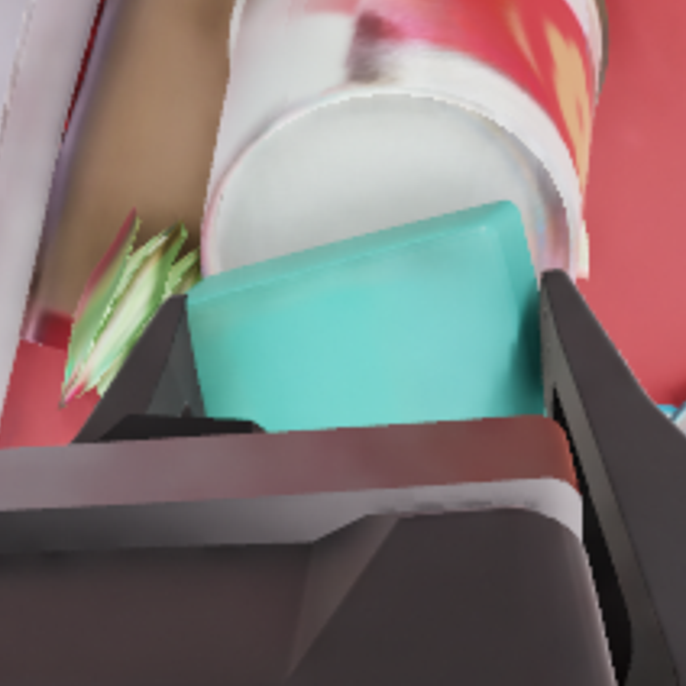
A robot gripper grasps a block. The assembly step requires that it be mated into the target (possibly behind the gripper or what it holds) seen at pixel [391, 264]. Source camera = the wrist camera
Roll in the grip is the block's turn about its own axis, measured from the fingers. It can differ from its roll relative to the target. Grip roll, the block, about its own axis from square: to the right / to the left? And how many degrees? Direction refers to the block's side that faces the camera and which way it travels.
Left, 11 deg

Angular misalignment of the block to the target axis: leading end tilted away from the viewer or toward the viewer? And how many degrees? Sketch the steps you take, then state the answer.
If it were straight, the block would be seen about 38° from end-on
It's seen about 31° from end-on
Its back end leans 38 - 31 = 7° toward the viewer, so its leading end points away from the viewer
=> Away, 7 deg

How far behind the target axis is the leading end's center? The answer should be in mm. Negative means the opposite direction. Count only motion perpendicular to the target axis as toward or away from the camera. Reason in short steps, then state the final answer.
Leading end at x=389, y=359, target at x=391, y=264
Gap along the axis ≈ 2.8 mm
Pushed straight in, it lands at x=389, y=347
Its miss has a component of 83.4 px away from the viewer
Scale that way ≈ 5.77 px/mm
Offset = 83.4 / 5.77 = 14.5 mm
=> 14.5

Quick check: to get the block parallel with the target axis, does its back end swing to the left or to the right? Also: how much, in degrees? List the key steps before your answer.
Leading end at x=389, y=359
10 mm back along its center line: x=389, y=397
If it were straight, that would be at x=390, y=404
The difference has a component of 1.0 px to the left
At about 7.33 px/mm, that's 1.0 / 7.33 = 0.1 mm
Its back end leans asin(0.1 / 10) = 1° that way, so its leading end points to the right
=> Right, 1 deg
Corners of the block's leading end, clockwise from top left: x=189, y=278, x=516, y=193, x=575, y=434, x=282, y=501
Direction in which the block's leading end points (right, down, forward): [-0.05, -0.53, 0.85]
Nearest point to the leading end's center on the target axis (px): x=391, y=275
